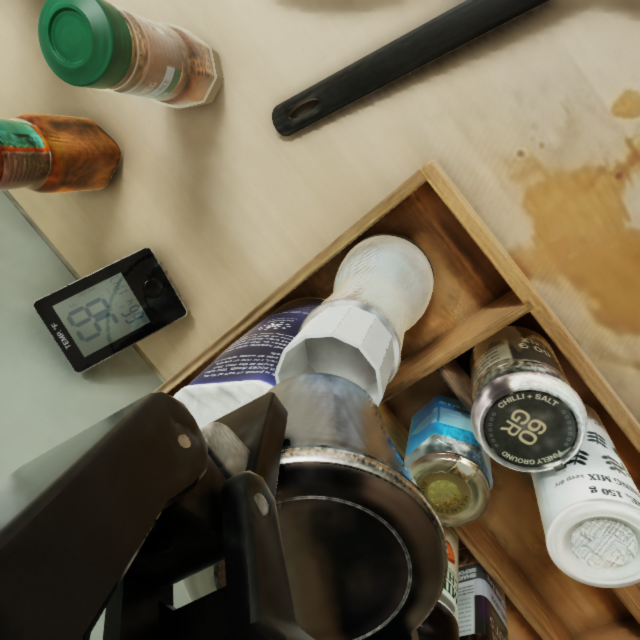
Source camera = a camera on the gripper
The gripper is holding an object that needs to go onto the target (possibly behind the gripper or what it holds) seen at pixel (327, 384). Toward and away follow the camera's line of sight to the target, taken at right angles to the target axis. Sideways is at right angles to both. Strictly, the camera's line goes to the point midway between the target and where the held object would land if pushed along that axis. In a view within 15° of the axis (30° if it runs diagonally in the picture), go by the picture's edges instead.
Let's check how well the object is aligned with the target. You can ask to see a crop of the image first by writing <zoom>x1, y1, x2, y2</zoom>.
<zoom>120, 270, 490, 640</zoom>
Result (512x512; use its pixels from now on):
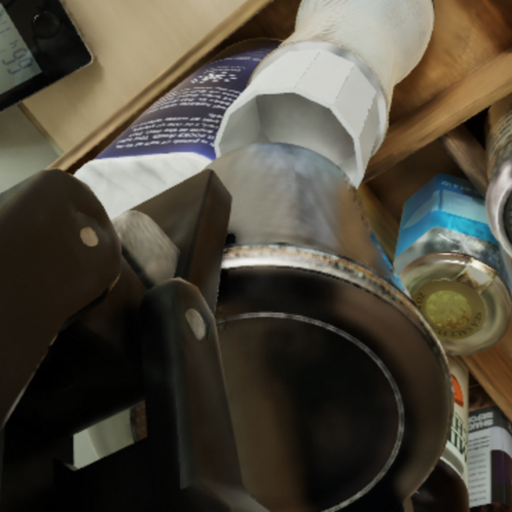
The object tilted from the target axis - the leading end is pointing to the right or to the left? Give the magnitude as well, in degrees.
Left, 13°
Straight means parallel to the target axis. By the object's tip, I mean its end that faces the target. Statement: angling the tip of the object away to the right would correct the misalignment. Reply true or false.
true
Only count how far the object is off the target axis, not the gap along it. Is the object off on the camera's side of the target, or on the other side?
the other side
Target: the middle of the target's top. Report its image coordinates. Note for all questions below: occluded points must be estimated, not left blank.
(286, 159)
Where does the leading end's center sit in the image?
(272, 225)
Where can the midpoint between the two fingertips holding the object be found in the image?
(268, 315)
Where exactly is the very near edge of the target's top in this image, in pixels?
(320, 97)
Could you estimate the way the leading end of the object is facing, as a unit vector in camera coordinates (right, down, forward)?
[0.01, -0.33, 0.94]
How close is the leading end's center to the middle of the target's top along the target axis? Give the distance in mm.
13.8 mm
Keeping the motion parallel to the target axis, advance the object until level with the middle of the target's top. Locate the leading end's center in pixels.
(286, 199)
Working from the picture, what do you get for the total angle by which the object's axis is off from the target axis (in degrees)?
15°
